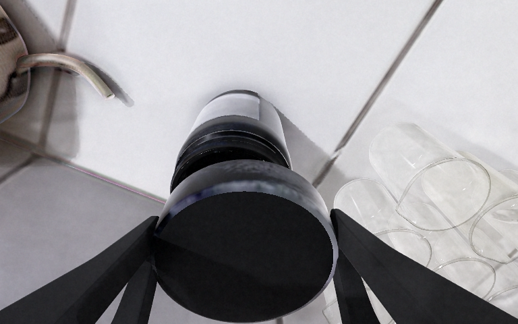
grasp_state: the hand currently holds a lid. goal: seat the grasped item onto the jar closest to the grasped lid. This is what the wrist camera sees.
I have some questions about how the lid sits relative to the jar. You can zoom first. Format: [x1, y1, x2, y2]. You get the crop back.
[150, 74, 400, 324]
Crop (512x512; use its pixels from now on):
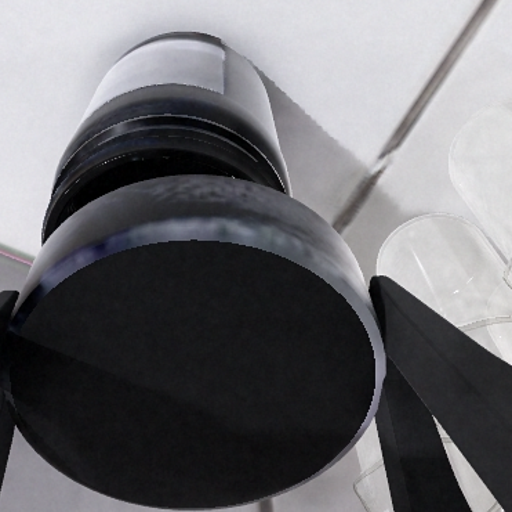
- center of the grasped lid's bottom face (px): (196, 324)
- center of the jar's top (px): (166, 261)
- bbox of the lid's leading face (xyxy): [23, 173, 367, 442]
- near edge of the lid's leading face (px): (210, 172)
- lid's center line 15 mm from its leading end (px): (194, 383)
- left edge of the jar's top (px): (39, 252)
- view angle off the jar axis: 33.9°
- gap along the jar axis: 28.4 mm
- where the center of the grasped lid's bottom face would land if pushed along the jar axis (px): (199, 244)
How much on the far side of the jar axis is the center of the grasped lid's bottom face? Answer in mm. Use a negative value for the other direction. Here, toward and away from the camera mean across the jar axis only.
-5.4
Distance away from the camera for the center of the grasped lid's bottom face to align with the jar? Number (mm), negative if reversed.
+5.4
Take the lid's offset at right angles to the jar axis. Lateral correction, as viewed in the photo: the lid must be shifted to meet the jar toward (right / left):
Left
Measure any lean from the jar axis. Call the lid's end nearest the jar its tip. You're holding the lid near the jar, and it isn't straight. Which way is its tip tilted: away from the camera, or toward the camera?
toward
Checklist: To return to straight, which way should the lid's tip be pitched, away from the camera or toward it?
The tip should be pitched 1.6° away from the camera.
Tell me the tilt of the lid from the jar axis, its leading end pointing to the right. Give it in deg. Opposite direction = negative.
-0.4
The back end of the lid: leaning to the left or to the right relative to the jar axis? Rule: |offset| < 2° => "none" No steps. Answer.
none
